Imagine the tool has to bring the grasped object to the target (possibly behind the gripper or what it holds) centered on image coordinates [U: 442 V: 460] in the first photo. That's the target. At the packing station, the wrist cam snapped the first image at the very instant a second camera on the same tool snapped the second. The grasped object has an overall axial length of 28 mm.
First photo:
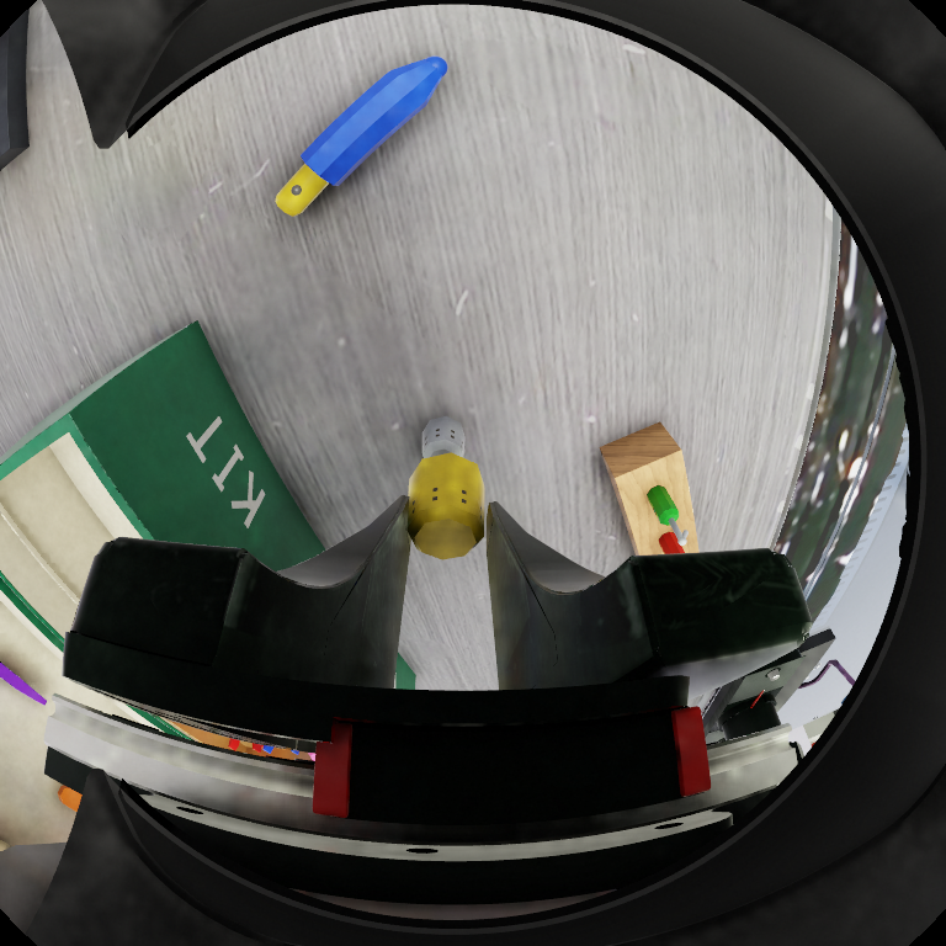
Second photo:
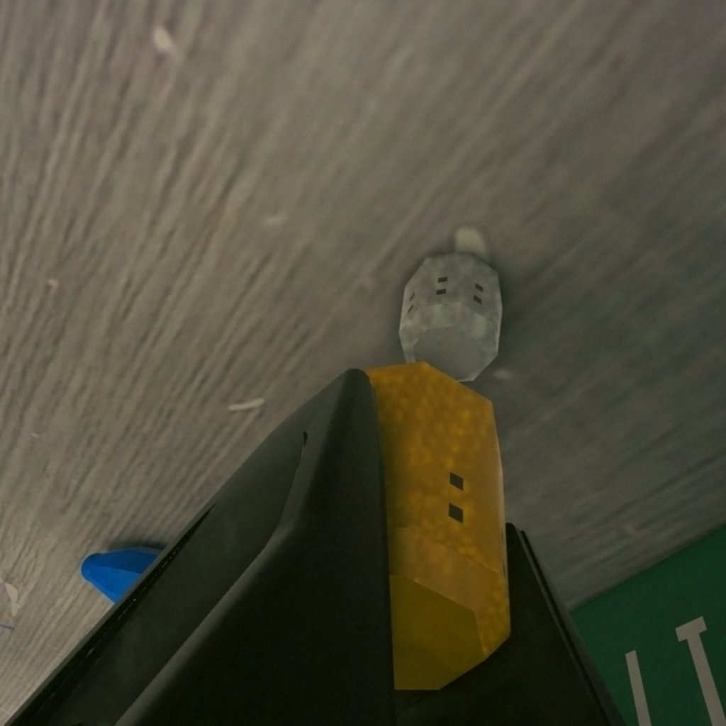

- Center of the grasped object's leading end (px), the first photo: (447, 482)
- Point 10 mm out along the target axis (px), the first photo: (442, 475)
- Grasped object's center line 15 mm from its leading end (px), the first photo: (446, 511)
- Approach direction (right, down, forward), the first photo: [-0.04, -0.57, 0.82]
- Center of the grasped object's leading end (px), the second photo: (403, 441)
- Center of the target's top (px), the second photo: (446, 355)
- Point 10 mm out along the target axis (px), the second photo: (441, 392)
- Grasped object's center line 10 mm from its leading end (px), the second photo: (397, 495)
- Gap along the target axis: 20.0 mm
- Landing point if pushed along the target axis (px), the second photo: (419, 359)
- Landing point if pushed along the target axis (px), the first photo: (447, 452)
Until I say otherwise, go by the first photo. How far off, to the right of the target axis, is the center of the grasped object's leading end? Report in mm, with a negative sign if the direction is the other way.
1.9
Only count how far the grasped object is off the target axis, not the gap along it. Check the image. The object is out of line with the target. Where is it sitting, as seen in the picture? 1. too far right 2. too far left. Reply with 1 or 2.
1
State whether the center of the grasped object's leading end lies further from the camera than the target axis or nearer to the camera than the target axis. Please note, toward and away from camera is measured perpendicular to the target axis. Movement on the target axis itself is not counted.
Nearer
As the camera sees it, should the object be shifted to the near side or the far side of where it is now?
the far side
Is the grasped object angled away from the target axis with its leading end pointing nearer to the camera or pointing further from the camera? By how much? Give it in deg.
4° nearer
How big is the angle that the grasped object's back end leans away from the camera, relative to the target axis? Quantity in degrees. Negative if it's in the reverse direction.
4
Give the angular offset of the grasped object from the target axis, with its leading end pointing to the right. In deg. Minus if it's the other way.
0
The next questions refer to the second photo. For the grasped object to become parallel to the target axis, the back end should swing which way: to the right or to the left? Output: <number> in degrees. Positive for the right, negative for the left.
-3
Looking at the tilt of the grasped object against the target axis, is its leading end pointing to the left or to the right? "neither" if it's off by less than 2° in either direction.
Left
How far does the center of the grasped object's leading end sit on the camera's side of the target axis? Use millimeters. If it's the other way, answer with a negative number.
-1.7
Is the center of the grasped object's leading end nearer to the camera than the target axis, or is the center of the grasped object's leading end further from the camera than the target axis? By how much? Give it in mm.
1.7 mm further
